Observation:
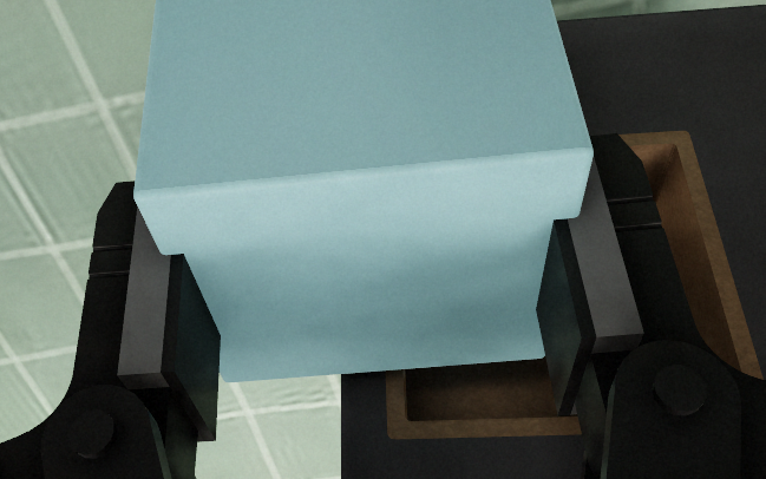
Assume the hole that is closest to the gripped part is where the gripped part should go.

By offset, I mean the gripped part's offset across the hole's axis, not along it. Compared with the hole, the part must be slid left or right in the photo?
Right
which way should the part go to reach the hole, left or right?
right
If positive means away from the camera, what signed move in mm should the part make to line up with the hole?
-1.6 mm
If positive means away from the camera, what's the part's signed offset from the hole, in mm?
+1.6 mm
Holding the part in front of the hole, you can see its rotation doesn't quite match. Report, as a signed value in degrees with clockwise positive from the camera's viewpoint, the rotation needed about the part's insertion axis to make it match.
+2.7 degrees
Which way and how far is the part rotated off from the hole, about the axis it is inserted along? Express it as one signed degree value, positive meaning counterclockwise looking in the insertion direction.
+2.7°
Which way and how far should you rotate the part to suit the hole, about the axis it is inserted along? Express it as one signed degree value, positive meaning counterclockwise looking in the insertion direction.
-2.7°
